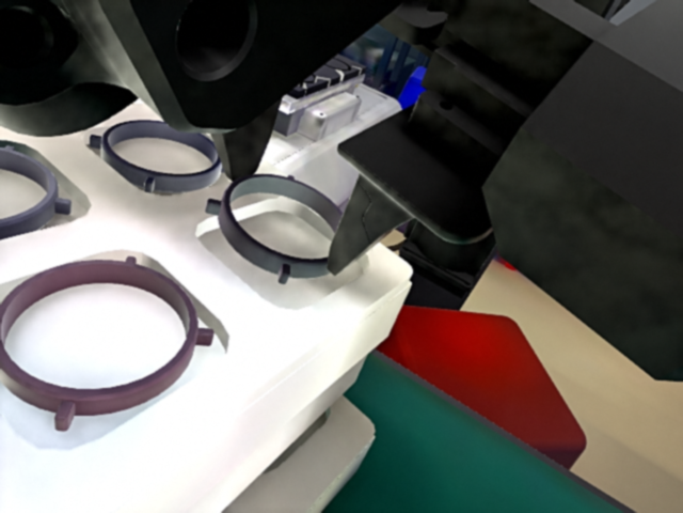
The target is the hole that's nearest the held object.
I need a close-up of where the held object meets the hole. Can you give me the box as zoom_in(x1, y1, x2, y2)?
zoom_in(60, 0, 450, 390)
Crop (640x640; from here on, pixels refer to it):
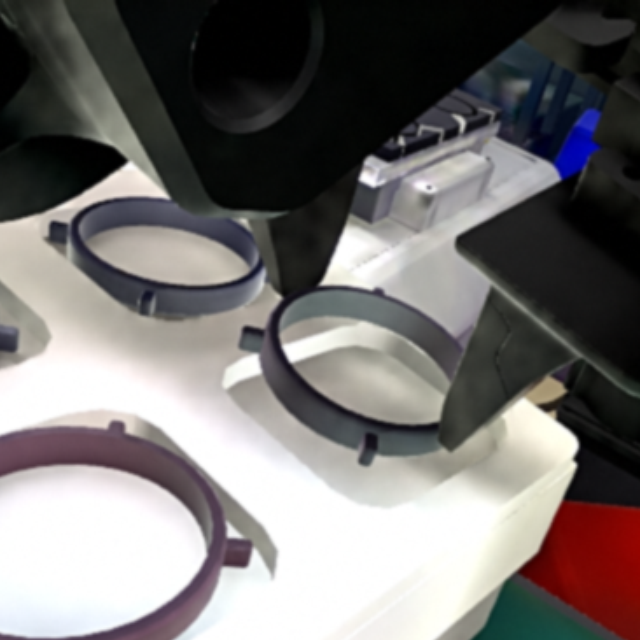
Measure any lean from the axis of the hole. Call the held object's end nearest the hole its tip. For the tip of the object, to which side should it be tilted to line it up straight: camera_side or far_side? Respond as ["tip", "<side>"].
["tip", "camera_side"]
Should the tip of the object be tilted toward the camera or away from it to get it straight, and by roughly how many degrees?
Toward the camera, 2.8°
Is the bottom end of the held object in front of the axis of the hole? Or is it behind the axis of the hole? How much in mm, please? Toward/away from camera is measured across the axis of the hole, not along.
behind, 0.8 mm
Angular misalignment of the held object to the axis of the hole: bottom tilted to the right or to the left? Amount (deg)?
left, 5.5°
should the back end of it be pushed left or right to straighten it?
left
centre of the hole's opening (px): x=371, y=404
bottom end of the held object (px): x=367, y=379
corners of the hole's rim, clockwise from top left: x=197, y=372, x=373, y=316, x=528, y=432, x=371, y=527
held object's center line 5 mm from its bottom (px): x=374, y=361
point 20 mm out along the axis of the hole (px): x=395, y=327
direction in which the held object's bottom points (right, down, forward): [-0.39, 0.70, 0.60]
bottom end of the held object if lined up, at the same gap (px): x=378, y=384
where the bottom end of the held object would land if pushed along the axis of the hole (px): x=361, y=398
